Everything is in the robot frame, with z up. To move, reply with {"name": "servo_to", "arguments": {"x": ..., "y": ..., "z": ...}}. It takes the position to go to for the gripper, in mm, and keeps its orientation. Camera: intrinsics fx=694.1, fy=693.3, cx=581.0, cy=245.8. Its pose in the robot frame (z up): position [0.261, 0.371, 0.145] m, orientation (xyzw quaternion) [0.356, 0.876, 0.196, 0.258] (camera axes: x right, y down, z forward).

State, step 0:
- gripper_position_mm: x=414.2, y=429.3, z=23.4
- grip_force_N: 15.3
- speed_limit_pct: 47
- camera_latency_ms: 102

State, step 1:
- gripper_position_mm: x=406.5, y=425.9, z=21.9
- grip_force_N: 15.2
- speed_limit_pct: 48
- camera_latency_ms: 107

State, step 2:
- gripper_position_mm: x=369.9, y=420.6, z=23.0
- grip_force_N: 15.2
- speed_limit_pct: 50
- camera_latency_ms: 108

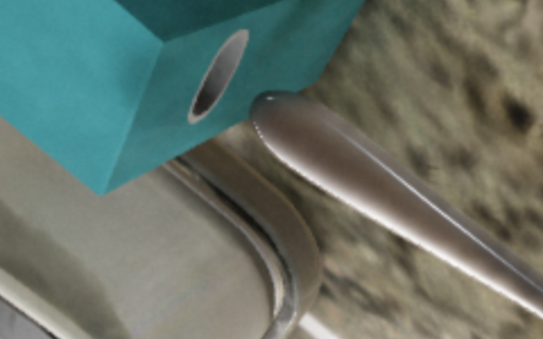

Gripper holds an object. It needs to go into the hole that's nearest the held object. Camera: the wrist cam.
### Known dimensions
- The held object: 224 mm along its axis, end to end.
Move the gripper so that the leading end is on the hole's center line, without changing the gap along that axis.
{"name": "servo_to", "arguments": {"x": 365.2, "y": 420.6, "z": 29.2}}

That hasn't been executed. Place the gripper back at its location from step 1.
{"name": "servo_to", "arguments": {"x": 406.5, "y": 425.9, "z": 21.9}}

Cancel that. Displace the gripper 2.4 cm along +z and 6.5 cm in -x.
{"name": "servo_to", "arguments": {"x": 304.9, "y": 420.6, "z": 47.0}}

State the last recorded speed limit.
50%
